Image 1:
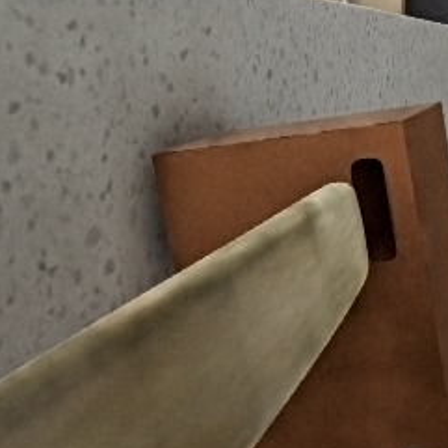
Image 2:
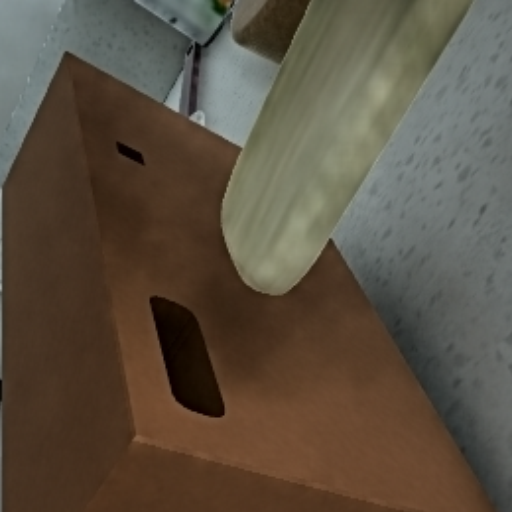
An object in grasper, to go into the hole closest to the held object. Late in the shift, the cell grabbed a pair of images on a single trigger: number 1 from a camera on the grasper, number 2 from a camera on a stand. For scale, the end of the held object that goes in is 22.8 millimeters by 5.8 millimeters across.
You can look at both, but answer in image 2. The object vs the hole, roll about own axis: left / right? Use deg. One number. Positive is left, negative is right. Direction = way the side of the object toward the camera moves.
-2

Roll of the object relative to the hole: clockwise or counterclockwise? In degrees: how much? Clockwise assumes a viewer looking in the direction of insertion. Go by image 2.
Counterclockwise, 2 deg
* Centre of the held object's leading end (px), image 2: x=243, y=264
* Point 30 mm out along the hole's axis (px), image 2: x=308, y=174
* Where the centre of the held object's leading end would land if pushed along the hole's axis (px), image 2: x=182, y=353
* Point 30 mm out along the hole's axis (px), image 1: x=326, y=248
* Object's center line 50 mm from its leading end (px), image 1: x=278, y=299

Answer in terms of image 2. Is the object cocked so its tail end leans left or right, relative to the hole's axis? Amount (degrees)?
Left, 5 deg

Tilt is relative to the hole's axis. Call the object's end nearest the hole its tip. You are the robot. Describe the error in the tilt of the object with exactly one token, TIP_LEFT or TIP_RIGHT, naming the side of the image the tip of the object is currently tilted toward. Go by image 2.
TIP_RIGHT

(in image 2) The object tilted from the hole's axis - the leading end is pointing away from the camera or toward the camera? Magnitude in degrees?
Away, 5 deg

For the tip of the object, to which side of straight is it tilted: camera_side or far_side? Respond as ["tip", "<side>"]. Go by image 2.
["tip", "far_side"]
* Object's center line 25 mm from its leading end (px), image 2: x=342, y=85

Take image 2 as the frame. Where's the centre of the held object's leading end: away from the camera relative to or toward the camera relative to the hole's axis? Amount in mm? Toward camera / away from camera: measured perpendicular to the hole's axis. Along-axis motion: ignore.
Toward, 0.8 mm

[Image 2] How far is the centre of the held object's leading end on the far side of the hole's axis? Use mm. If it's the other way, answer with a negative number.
-0.8
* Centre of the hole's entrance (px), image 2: x=185, y=352
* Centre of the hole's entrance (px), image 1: x=373, y=210
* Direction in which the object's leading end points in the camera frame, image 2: [-0.46, 0.70, 0.55]
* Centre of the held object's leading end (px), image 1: x=353, y=226
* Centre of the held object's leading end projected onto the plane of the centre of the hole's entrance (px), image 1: x=375, y=208
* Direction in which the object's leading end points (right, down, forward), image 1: [0.19, -0.11, 0.98]

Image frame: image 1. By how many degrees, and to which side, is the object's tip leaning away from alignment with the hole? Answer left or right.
7 degrees, left
